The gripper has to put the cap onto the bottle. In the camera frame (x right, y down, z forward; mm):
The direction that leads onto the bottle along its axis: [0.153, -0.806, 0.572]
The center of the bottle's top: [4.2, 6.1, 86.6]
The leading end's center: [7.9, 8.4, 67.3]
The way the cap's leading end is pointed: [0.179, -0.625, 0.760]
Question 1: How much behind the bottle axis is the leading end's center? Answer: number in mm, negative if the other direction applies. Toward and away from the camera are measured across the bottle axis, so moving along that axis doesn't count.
-14.4

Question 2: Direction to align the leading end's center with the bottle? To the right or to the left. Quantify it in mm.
left, 5.7 mm

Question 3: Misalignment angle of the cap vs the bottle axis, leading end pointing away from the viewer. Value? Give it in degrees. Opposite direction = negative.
15

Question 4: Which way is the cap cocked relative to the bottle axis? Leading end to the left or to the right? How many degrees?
right, 2 deg
